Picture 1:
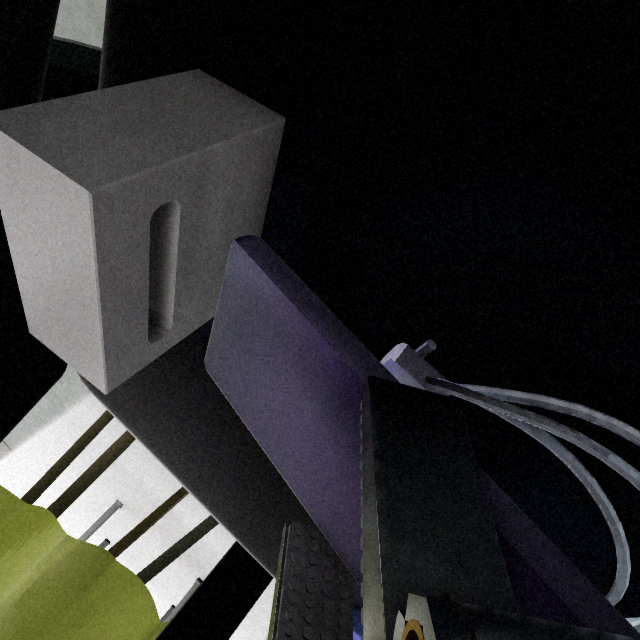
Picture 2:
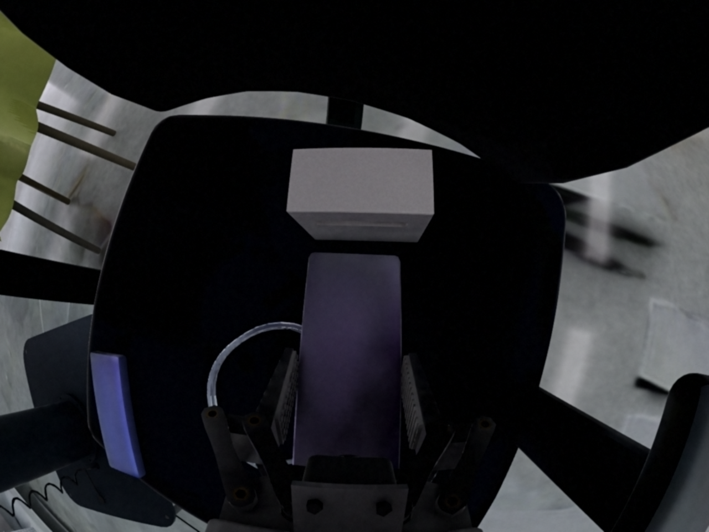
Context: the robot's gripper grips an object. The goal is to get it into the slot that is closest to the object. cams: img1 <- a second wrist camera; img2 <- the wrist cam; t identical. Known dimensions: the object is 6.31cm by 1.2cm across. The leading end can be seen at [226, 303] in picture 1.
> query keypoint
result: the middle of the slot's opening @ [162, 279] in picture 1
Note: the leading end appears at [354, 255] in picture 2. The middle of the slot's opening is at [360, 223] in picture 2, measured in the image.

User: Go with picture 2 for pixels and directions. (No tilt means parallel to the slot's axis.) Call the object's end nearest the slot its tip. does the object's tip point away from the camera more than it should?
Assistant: yes
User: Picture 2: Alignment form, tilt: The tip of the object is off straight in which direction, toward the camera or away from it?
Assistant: The tip is off straight by 19° away from the camera.
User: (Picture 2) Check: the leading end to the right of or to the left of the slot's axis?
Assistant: Left
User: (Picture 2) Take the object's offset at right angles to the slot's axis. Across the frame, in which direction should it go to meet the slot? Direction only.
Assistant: right
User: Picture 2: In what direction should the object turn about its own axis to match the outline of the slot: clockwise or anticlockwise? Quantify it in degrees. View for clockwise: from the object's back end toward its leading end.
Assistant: Anticlockwise, 5°
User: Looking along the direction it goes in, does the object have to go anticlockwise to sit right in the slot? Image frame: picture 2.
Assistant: Yes
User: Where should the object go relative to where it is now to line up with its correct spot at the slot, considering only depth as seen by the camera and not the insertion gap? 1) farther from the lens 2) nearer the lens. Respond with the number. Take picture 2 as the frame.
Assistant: 2
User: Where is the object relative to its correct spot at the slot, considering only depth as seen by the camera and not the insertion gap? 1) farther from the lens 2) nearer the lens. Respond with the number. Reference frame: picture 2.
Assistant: 1
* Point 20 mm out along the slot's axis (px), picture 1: [205, 310]
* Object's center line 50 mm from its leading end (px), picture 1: [308, 404]
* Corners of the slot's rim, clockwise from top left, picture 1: [150, 210], [181, 196], [172, 330], [147, 347]
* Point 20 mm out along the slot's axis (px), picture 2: [359, 252]
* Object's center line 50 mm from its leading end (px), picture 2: [351, 325]
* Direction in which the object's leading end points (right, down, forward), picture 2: [0.04, -0.90, 0.43]
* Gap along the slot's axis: 20.2 mm
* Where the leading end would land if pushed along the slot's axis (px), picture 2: [355, 227]
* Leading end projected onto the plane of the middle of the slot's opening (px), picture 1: [184, 274]
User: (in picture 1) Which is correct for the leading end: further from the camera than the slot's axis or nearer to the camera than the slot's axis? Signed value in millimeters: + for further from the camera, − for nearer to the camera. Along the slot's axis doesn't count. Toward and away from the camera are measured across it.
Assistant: +9.7
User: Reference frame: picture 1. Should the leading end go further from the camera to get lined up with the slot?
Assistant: No
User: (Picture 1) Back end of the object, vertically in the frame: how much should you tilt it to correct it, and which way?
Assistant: 13°, up
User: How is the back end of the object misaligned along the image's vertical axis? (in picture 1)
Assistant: Tilted down
